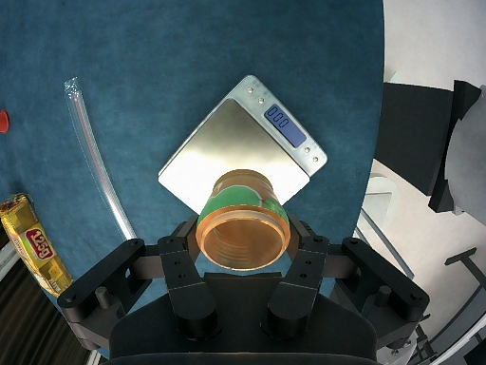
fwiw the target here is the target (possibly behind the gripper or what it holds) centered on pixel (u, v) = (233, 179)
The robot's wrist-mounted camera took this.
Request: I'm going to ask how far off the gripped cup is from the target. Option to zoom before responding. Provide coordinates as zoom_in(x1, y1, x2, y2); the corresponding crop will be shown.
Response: zoom_in(150, 30, 420, 300)
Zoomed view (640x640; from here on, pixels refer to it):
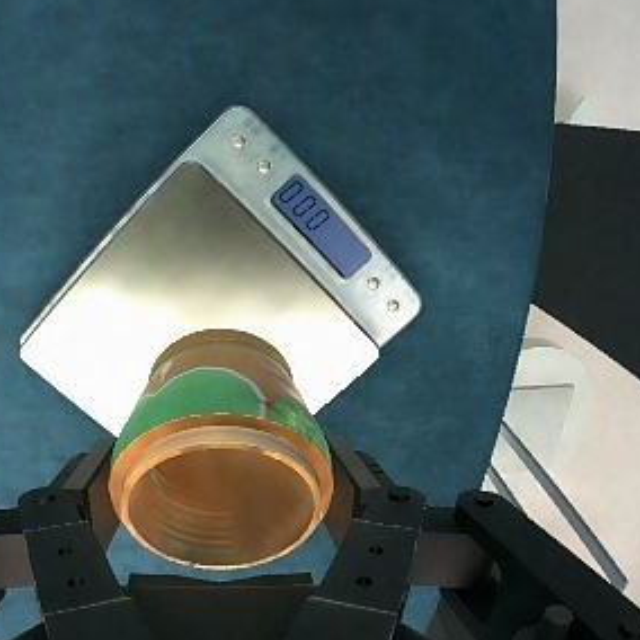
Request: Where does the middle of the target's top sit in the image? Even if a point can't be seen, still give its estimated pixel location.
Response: (197,354)
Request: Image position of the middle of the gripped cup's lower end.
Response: (220,390)
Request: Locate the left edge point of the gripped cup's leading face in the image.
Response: (147,388)
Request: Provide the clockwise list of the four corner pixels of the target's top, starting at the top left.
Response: (190,153), (387,354), (204,505), (12,354)
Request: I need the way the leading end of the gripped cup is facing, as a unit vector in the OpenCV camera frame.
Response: [0.00, -0.56, 0.83]
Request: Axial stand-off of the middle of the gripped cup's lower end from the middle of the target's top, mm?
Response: 20 mm
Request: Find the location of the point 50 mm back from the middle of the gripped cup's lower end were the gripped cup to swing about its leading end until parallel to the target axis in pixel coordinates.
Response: (222,486)
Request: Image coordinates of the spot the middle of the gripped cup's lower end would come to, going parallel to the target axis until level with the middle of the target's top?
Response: (220,364)
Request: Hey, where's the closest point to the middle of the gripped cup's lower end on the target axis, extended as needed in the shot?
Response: (195,379)
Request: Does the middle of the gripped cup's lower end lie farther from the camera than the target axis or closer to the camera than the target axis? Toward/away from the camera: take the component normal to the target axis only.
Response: Farther
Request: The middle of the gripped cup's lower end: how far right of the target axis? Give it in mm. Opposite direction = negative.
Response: 8
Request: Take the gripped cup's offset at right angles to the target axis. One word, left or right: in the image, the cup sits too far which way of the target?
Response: right
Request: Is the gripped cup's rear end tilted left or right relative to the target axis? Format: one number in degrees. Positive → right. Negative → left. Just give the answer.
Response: 0
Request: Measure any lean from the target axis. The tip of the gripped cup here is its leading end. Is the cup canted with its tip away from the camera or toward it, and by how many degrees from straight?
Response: Tip toward the camera, 10°
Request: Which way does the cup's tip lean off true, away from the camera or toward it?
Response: Toward
